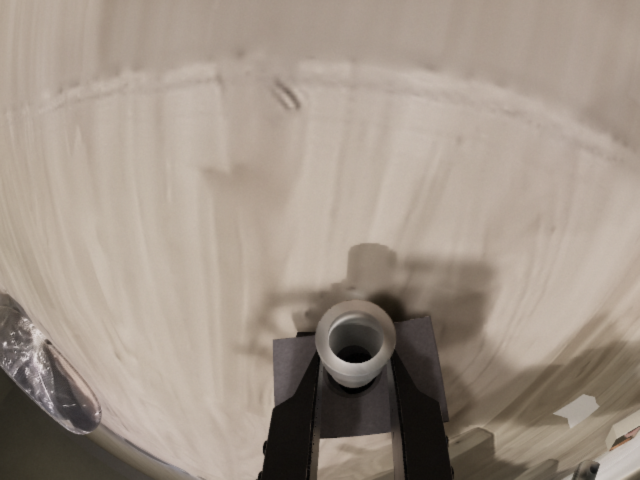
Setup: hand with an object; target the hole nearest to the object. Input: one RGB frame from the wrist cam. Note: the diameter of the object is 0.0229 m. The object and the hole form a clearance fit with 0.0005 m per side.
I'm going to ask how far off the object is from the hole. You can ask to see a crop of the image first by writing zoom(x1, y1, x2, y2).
zoom(270, 310, 420, 460)
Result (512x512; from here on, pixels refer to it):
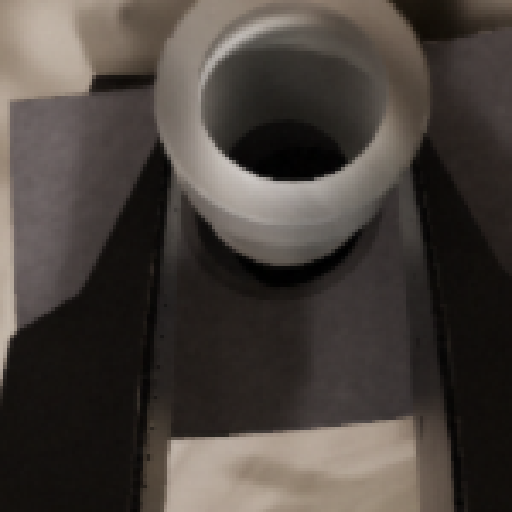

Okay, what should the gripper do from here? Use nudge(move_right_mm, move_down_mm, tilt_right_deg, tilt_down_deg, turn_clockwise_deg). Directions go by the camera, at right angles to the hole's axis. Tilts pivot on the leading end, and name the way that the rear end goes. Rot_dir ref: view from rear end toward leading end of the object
nudge(-2.8, 0.1, -9, 2, 0)

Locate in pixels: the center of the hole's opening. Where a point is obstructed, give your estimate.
(280,200)

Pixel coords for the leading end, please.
(285,182)

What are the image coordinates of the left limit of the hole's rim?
(192,204)

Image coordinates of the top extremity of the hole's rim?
(277,115)

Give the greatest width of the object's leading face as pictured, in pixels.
171

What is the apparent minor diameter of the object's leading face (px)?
162

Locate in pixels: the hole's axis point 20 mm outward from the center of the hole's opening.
(255,179)

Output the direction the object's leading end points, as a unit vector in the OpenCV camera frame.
[0.09, 0.56, 0.82]

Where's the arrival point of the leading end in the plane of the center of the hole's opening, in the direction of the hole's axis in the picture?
(301,198)
